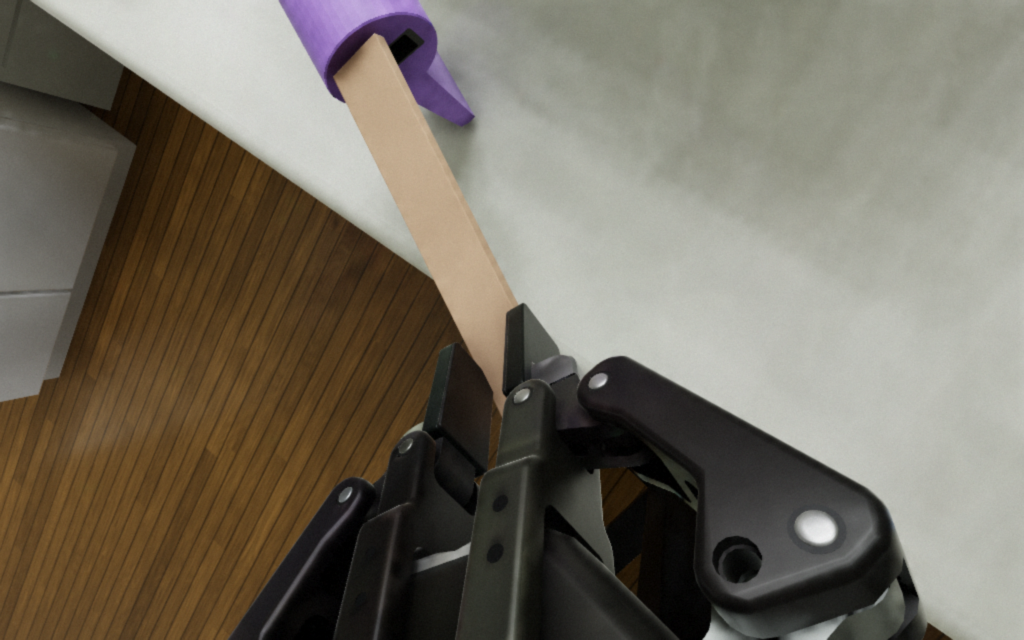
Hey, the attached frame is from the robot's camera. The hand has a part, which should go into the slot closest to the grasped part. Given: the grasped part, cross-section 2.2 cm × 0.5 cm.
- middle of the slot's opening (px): (383, 64)
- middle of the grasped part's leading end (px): (358, 57)
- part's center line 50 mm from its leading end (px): (424, 189)
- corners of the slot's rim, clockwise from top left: (349, 83), (404, 33), (418, 45), (365, 92)
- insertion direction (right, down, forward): [-0.49, -0.87, 0.07]
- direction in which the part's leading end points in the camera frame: [-0.45, -0.89, 0.04]
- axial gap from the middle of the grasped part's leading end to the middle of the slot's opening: 1.9 mm
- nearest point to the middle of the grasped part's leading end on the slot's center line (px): (386, 68)
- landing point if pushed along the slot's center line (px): (355, 52)
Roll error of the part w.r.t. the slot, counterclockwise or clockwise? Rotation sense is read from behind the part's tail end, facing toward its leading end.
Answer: counterclockwise
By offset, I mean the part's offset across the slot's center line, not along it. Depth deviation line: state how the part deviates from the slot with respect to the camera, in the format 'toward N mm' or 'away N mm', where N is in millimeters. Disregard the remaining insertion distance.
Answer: toward 12.6 mm
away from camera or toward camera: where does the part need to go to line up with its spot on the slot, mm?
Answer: away from camera, 12.6 mm
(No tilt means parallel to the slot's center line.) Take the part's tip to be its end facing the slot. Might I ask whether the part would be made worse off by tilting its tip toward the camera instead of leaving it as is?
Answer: Yes
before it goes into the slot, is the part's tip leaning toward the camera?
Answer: yes
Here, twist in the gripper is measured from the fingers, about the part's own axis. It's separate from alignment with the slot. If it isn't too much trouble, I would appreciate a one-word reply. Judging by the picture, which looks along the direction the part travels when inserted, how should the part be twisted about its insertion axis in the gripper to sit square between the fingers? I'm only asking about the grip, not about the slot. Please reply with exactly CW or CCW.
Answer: CW
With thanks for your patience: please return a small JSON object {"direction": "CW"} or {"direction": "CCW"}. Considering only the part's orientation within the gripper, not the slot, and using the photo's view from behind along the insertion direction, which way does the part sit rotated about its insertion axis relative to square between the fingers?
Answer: {"direction": "CCW"}
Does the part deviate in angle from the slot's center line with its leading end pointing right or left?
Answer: right
